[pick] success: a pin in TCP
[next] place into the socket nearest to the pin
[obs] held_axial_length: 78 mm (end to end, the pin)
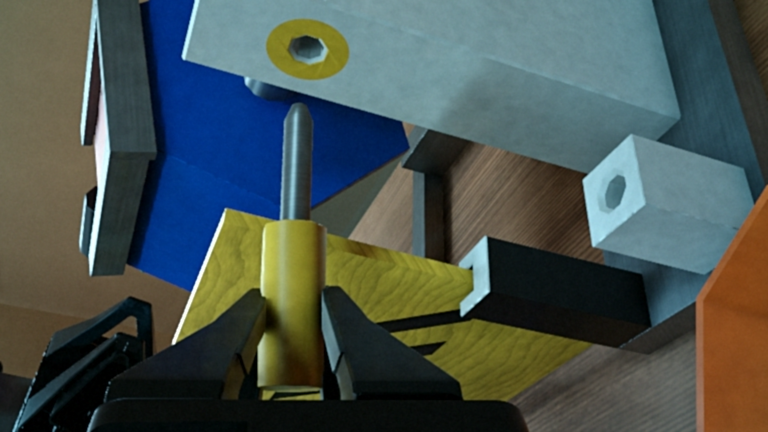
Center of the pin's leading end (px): (299,105)
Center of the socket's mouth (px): (307,50)
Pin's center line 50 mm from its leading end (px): (293,279)
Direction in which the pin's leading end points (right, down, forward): [0.00, -0.95, 0.31]
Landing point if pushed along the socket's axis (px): (308,31)
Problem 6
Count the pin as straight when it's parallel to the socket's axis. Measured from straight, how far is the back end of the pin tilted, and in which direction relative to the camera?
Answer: 15°, away from the camera
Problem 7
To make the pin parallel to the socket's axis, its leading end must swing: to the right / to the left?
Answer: Right
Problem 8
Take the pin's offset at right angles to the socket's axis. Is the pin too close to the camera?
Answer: Yes.
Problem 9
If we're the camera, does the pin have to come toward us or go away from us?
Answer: away from us
